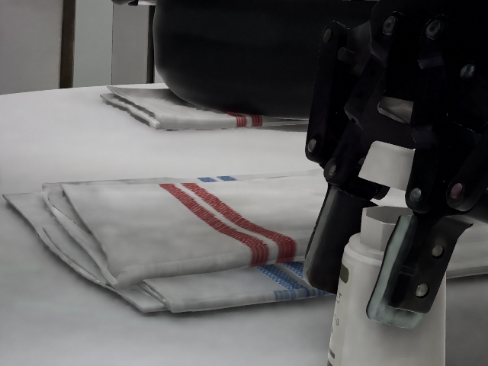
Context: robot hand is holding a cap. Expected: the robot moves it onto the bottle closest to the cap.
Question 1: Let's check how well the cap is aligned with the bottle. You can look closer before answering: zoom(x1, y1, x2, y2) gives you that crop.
zoom(328, 110, 488, 270)
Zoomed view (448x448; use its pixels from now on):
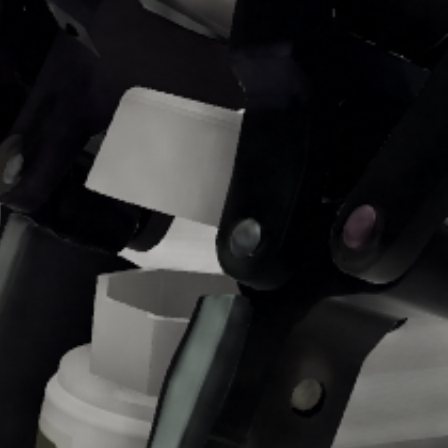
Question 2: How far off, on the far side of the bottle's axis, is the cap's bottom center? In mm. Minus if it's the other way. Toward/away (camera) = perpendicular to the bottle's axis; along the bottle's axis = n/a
1.5
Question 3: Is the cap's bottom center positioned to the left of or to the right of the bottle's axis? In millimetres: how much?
right, 0.9 mm
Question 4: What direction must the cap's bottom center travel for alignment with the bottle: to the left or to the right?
left
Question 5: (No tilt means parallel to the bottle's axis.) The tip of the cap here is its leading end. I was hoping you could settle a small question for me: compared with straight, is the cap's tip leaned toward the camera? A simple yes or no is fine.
Yes
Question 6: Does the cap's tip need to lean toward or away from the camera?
It needs to lean away from the camera.
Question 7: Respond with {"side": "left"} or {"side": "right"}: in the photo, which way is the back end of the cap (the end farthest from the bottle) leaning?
{"side": "right"}
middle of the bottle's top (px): [196, 295]
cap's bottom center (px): [210, 219]
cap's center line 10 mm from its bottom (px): [231, 145]
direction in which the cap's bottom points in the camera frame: [-0.25, 0.96, 0.08]
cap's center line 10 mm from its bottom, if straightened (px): [218, 144]
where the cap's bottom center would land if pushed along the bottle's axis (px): [203, 292]
